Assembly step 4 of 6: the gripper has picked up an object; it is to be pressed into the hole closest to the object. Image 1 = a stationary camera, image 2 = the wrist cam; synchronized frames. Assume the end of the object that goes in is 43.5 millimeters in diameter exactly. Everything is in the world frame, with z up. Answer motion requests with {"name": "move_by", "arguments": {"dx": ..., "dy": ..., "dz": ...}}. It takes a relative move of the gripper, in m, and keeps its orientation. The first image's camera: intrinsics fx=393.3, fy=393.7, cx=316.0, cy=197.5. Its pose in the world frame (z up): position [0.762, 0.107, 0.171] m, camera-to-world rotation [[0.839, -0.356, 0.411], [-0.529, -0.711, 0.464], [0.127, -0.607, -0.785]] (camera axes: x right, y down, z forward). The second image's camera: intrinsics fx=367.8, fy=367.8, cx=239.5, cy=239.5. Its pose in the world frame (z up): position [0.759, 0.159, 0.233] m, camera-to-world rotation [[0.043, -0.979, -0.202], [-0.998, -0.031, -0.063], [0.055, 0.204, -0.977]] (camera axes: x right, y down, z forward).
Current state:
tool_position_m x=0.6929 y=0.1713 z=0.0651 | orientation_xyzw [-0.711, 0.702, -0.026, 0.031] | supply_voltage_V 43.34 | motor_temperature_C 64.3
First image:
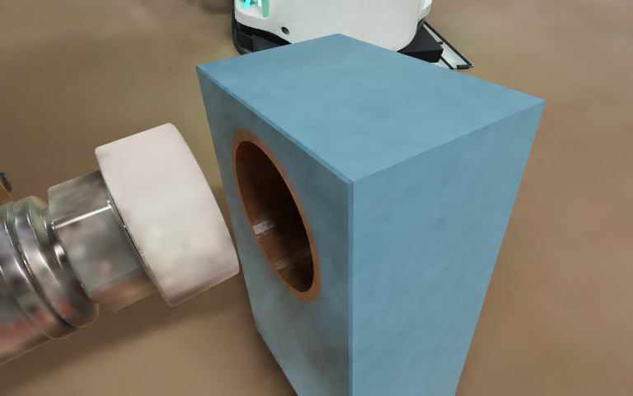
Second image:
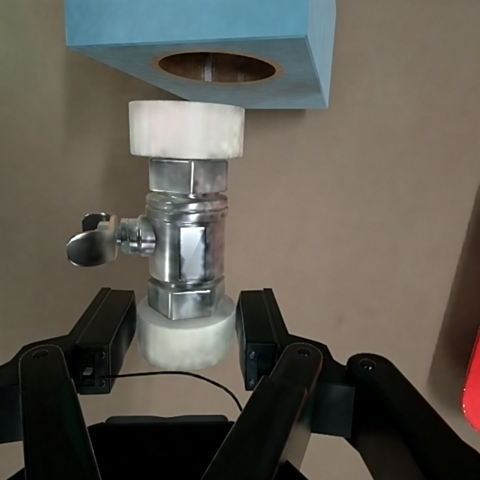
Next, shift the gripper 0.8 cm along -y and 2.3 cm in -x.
{"name": "move_by", "arguments": {"dx": -0.0230, "dy": -0.0080, "dz": 0.0000}}
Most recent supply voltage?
43.34 V
